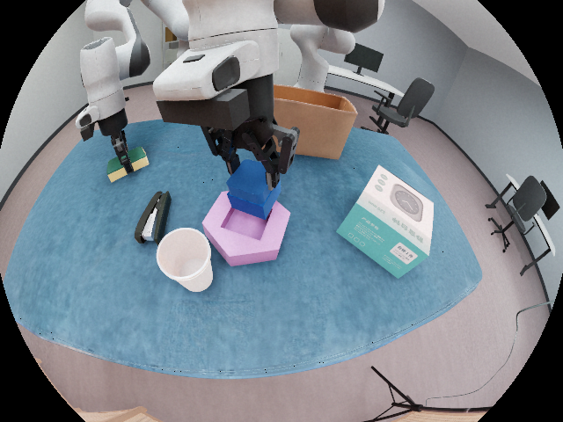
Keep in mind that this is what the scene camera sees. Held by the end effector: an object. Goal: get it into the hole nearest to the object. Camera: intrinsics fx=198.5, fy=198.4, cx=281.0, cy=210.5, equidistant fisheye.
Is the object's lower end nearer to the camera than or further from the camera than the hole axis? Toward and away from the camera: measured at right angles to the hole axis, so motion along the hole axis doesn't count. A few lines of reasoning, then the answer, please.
Bottom at (256, 199), hole at (247, 217)
Gap along the axis ≈ 15.8 mm
Pushed straight in, it lands at (256, 205)
Its miss has a component of 13.1 px further from the camera
Scale that way ≈ 0.44 px/mm
Offset = 13.1 / 0.44 = 29.8 mm
Final answer: further
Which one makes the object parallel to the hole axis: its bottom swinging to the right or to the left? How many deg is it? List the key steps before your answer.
Bottom at (256, 199)
50 mm back along its center line: (252, 180)
If it were straight, that would be at (258, 177)
The difference has a component of 6.0 px to the left
At about 0.64 px/mm, that's 6.0 / 0.64 = 9.4 mm
Its tail end leans asin(9.4 / 50) = 11° that way, so its bottom points to the right
Final answer: 11 deg left
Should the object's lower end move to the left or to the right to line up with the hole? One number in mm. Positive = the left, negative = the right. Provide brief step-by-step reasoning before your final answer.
Bottom at (256, 199), hole at (247, 217)
Gap along the axis ≈ 15.8 mm
Pushed straight in, it lands at (256, 205)
Its miss has a component of 8.0 px to the right
Scale that way ≈ 0.56 px/mm
Offset = 8.0 / 0.56 = 14.3 mm
Final answer: +14.3
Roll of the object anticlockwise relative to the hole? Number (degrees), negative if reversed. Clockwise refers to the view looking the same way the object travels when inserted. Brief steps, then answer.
Across its bottom, its midline runs from (240, 193) to (273, 204)
Matched to the hole, that would run from (239, 195) to (274, 202)
So it's rolled about 8° clockwise
Final answer: -8
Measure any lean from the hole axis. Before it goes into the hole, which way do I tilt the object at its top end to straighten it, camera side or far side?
Far side
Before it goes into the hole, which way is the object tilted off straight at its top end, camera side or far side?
Camera side
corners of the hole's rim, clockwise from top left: (236, 197), (272, 208), (260, 240), (220, 227)
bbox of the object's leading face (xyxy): [231, 181, 281, 220]
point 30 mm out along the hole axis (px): (247, 206)
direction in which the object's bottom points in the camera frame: [0.03, 0.55, 0.84]
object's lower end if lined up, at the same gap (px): (247, 211)
